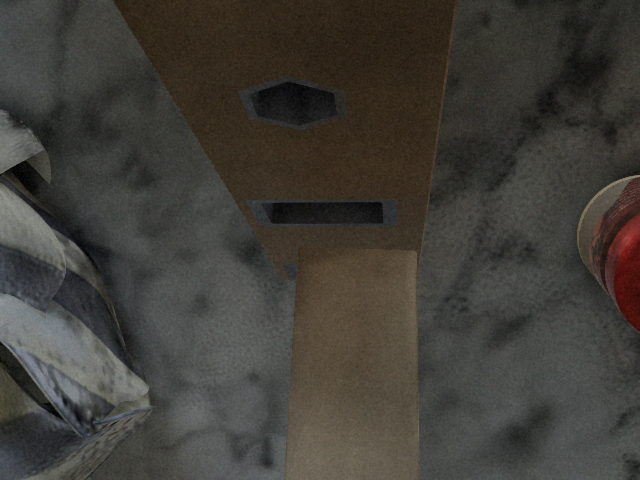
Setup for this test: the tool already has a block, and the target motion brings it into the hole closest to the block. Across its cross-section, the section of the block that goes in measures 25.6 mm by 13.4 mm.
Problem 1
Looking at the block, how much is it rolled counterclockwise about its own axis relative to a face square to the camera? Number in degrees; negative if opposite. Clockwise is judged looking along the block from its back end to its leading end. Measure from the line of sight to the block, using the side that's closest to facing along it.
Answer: -1

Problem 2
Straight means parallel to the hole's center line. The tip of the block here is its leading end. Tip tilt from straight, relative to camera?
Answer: 8° away from the camera.

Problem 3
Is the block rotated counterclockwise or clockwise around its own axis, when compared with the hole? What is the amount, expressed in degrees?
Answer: 4 degrees clockwise

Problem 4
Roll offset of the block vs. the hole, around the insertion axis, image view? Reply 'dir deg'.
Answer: cw 4

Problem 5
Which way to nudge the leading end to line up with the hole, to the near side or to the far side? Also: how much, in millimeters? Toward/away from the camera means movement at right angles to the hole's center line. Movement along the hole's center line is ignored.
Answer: 9 mm to the far side

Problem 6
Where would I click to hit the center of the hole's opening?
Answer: (324, 213)

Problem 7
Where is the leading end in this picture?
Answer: (356, 259)

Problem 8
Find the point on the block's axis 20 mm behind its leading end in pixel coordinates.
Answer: (354, 346)

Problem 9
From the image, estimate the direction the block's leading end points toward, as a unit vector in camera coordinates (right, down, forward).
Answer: [0.04, -0.91, 0.42]

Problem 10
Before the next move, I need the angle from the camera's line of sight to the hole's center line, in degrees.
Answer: 71

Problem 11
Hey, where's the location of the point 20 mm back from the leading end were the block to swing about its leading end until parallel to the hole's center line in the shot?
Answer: (354, 349)

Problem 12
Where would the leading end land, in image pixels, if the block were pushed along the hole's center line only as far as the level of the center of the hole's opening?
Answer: (357, 202)

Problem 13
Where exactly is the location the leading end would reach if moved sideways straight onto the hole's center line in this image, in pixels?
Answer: (322, 268)
